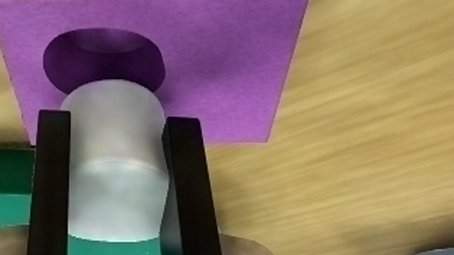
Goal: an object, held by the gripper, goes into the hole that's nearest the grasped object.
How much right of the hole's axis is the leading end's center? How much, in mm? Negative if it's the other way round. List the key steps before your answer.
Leading end at (111, 117), hole at (102, 69)
Gap along the axis ≈ 4.2 mm
Pushed straight in, it lands at (111, 104)
Its miss has a component of 8.5 px right
Scale that way ≈ 3.89 px/mm
Offset = 8.5 / 3.89 = 2.2 mm
So: 2.2
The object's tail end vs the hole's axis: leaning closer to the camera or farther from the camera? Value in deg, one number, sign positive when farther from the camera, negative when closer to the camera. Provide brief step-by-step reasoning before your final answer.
If it were straight, the object would be seen about 58° from end-on
It's seen about 43° from end-on
Its tail end leans 58 - 43 = 15° closer to the camera, so its leading end points farther from the camera
So: -15
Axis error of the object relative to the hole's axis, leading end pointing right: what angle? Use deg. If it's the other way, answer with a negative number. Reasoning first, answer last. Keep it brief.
Leading end at (111, 117)
20 mm back along its center line: (113, 178)
If it were straight, that would be at (110, 191)
The difference has a component of 2.5 px right
At about 4.28 px/mm, that's 2.5 / 4.28 = 0.6 mm
Its tail end leans asin(0.6 / 20) = 2° that way, so its leading end points left
So: -2
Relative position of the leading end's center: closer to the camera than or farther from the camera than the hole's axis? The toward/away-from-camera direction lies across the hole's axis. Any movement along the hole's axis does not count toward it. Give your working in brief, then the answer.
Leading end at (111, 117), hole at (102, 69)
Gap along the axis ≈ 4.2 mm
Pushed straight in, it lands at (111, 104)
Its miss has a component of 35.1 px farther from the camera
Scale that way ≈ 2.25 px/mm
Offset = 35.1 / 2.25 = 15.6 mm
So: Farther
